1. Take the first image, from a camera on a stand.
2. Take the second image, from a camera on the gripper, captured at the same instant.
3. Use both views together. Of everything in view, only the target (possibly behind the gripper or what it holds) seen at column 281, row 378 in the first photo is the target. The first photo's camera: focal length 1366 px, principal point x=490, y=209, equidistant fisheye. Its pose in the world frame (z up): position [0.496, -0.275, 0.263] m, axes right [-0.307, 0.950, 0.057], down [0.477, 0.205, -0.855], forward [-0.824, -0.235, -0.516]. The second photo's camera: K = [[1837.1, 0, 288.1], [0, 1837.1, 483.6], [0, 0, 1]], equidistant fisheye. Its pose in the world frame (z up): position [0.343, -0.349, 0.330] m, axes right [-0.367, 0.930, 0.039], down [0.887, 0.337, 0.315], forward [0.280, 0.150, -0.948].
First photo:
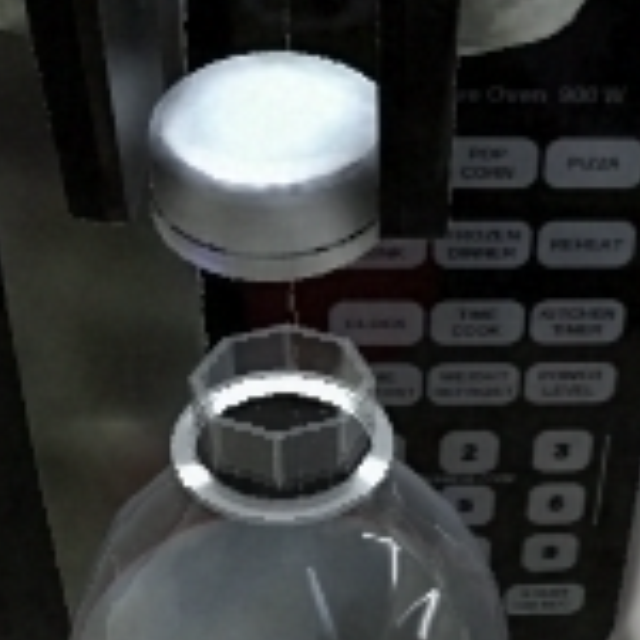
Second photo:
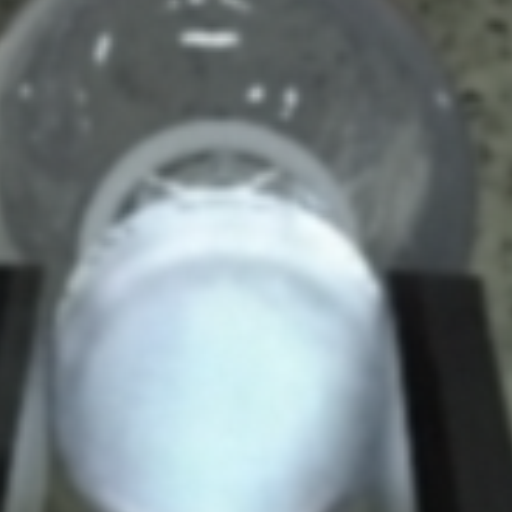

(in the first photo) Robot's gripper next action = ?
Swing the held item's back end 8° away from the camera, pivoting on its leading end. Then slide it straight on.
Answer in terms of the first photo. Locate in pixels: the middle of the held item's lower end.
x=274, y=200
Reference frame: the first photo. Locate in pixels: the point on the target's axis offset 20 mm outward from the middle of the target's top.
x=276, y=241
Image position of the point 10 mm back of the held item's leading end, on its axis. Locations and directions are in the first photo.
x=270, y=128
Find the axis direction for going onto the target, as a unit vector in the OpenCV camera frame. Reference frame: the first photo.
[-0.06, 0.85, 0.52]
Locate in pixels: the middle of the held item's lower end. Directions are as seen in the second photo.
x=221, y=353
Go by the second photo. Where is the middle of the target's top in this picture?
x=222, y=284
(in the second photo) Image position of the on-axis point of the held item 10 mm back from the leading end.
x=221, y=402
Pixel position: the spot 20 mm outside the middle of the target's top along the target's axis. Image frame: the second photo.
x=223, y=334
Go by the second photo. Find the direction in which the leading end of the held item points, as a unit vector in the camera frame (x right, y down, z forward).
[-0.03, -0.45, 0.89]
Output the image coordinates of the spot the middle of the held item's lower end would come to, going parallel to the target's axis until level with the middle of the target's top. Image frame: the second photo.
x=221, y=286
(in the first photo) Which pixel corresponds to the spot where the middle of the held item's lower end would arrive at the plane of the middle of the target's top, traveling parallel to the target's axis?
x=280, y=379
